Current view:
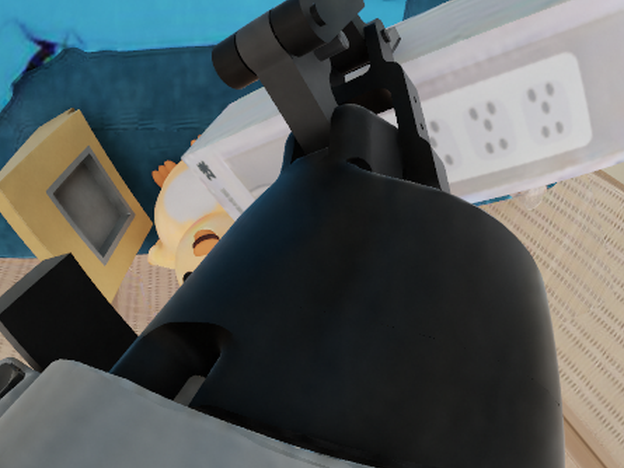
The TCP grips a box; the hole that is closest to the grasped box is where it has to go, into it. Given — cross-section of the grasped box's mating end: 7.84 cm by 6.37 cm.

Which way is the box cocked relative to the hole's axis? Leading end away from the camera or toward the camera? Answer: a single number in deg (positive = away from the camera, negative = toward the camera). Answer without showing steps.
20

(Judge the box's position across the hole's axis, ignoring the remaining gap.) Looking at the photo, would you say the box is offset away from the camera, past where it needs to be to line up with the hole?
No

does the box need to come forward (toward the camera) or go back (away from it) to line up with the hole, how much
back, 14 mm

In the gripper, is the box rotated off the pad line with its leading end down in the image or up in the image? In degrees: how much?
1° up

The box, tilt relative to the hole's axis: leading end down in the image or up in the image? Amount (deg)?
3° down

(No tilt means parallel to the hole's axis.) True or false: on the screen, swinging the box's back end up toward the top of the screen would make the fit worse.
True

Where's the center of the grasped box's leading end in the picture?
(240, 172)

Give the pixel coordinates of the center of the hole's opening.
(94, 205)

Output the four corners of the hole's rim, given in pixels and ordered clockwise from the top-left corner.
(89, 152), (130, 213), (103, 258), (52, 193)

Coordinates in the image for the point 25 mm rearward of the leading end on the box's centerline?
(265, 164)

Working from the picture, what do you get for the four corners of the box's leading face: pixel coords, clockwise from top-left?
(228, 104), (287, 182), (253, 243), (179, 158)

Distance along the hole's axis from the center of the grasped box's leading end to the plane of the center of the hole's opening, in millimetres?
169 mm

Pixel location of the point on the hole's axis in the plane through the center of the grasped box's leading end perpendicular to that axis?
(248, 170)

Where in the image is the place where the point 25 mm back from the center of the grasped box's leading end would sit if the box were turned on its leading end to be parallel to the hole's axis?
(272, 164)

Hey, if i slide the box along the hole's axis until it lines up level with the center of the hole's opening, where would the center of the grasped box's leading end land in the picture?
(84, 207)
